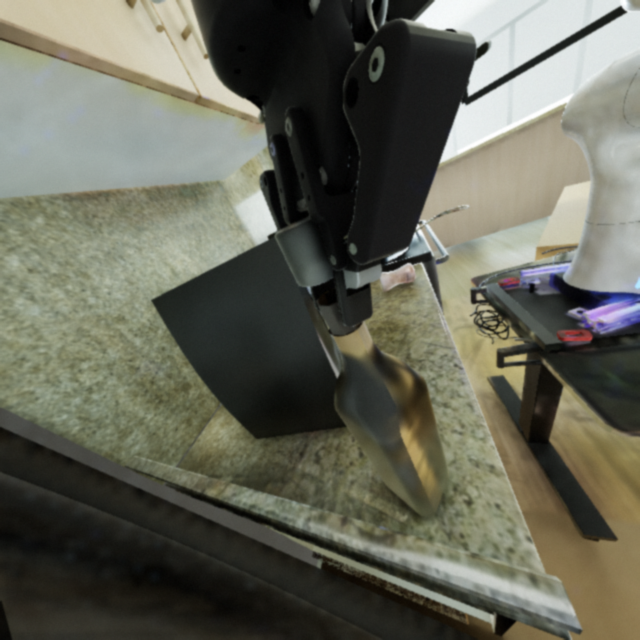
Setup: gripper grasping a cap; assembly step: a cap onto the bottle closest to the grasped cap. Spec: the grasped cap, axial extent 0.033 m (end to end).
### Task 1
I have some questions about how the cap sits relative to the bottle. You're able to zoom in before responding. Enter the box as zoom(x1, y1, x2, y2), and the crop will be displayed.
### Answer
zoom(220, 190, 370, 340)
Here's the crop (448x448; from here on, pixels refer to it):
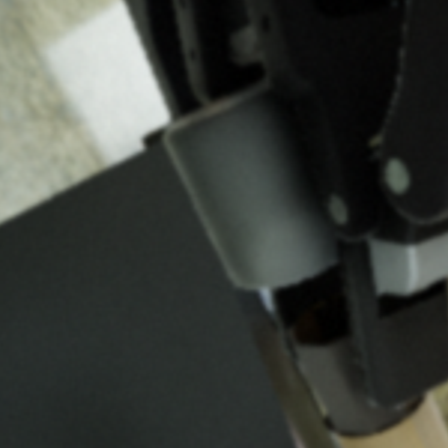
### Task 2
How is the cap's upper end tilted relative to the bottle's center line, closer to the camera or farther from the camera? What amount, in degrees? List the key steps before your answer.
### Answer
If it were straight, the cap would be seen about 74° from end-on
It's seen about 71° from end-on
Its upper end leans 74 - 71 = 3° closer to the camera, so its bottom points farther from the camera
So: closer, 3°
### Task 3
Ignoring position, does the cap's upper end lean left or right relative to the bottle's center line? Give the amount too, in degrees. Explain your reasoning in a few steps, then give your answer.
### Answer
Bottom at x=299, y=255
30 mm back along its center line: x=241, y=113
If it were straight, that would be at x=234, y=116
The difference has a component of 7.6 px right
At about 5.28 px/mm, that's 7.6 / 5.28 = 1.4 mm
Its upper end leans asin(1.4 / 30) = 3° that way, so its bottom points left
So: right, 3°
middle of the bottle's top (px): x=335, y=317
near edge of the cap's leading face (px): x=310, y=279
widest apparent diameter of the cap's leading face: 143 px
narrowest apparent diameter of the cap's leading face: 48 px
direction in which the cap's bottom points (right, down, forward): [0.37, 0.78, 0.51]
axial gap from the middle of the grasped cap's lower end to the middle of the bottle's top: 17.0 mm
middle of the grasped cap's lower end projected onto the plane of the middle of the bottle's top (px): x=330, y=321
